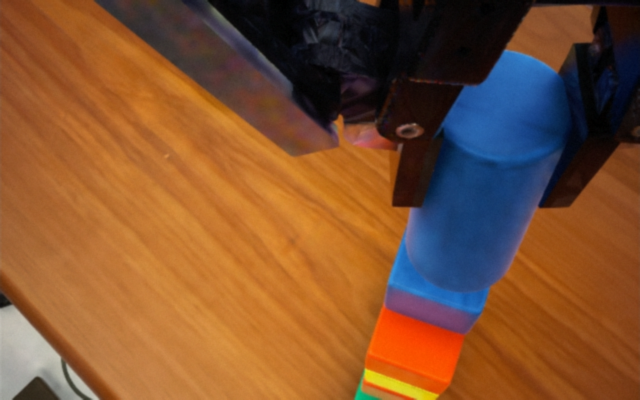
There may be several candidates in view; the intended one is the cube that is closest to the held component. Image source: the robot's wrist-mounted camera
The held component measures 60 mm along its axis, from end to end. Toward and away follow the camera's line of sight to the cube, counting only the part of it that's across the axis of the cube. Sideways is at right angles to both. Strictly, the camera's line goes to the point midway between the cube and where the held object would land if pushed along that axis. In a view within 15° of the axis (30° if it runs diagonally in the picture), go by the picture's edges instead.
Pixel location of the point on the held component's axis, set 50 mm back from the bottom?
(493, 134)
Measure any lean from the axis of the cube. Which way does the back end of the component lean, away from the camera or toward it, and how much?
Away from the camera, 9 degrees.
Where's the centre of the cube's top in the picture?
(447, 255)
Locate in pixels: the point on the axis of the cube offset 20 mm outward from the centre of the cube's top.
(456, 233)
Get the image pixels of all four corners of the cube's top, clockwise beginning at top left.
(415, 199), (507, 228), (482, 316), (386, 284)
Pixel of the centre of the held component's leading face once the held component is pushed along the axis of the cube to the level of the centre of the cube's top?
(449, 267)
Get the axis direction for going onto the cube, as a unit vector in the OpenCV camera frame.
[0.04, 0.38, 0.92]
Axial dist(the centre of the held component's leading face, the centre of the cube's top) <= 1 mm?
no
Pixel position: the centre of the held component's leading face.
(459, 243)
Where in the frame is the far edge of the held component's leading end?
(477, 201)
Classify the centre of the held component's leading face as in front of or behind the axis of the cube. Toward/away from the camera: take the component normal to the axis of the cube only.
in front
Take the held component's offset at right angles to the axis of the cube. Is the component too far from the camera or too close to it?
Too close to the camera, by 3 mm.
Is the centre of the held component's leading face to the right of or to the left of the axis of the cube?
right
